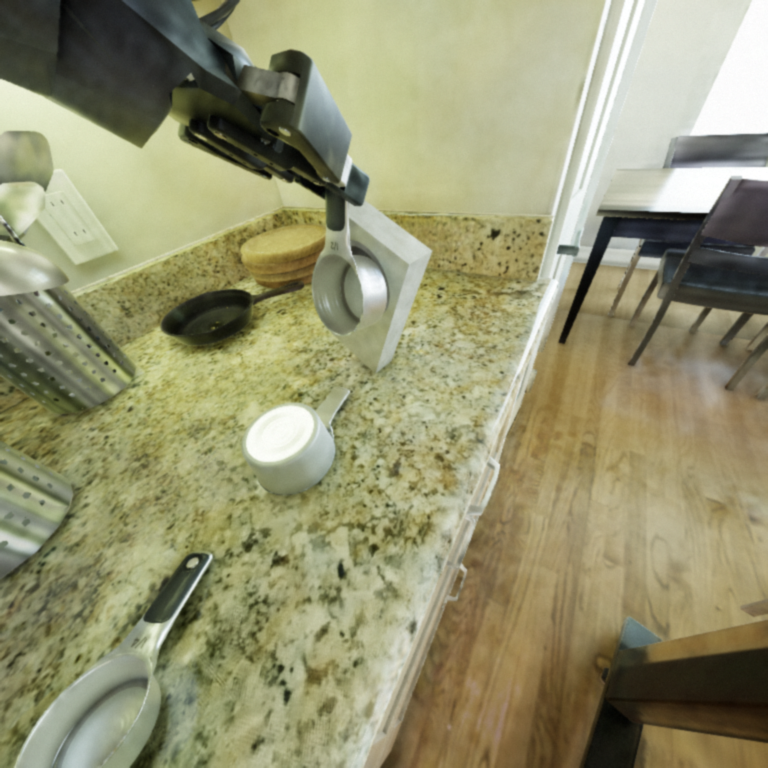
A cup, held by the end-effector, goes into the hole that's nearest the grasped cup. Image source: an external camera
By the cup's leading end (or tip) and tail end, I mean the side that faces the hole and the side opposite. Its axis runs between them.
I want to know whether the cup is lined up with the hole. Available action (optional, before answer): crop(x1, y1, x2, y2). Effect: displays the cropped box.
crop(320, 210, 450, 340)
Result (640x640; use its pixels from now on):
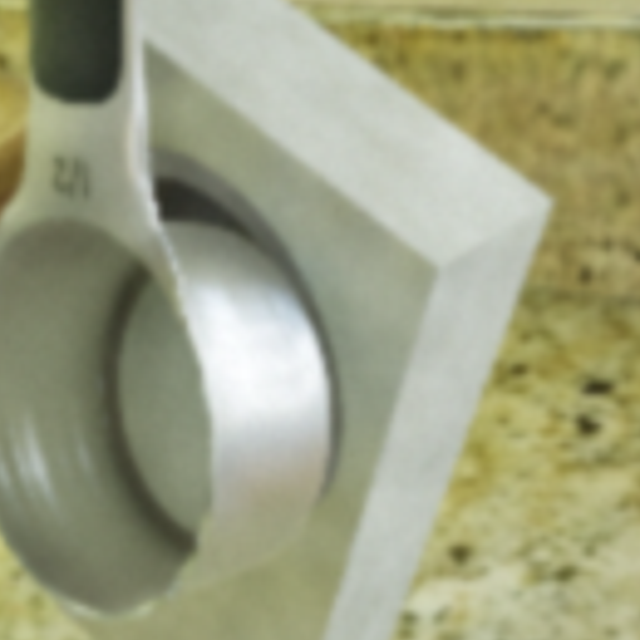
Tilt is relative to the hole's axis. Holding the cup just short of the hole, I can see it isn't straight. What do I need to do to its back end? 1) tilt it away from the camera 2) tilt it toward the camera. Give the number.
1
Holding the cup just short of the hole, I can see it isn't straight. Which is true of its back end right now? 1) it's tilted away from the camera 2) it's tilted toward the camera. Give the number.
2
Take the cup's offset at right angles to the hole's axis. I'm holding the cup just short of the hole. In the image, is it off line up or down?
down
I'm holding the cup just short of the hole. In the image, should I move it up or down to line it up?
up
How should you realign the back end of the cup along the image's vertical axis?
Tilt it down
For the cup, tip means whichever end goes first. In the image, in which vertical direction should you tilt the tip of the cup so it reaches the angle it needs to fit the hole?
Up
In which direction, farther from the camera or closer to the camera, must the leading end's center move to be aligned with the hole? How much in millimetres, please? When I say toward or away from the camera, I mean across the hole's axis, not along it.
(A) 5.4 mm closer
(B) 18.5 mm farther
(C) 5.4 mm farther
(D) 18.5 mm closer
B
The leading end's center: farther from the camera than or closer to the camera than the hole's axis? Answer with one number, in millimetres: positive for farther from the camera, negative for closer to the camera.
-18.5
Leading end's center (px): x=212, y=404
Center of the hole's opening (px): x=199, y=350
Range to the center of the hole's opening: 32.8 cm
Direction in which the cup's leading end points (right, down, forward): [0.68, -0.32, 0.67]
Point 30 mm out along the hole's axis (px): x=94, y=409
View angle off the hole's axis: 54.5 degrees
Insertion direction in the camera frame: [0.68, -0.56, 0.47]
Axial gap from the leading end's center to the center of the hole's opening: 16.6 mm
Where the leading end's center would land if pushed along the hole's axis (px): x=270, y=370
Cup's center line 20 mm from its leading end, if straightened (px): x=138, y=447
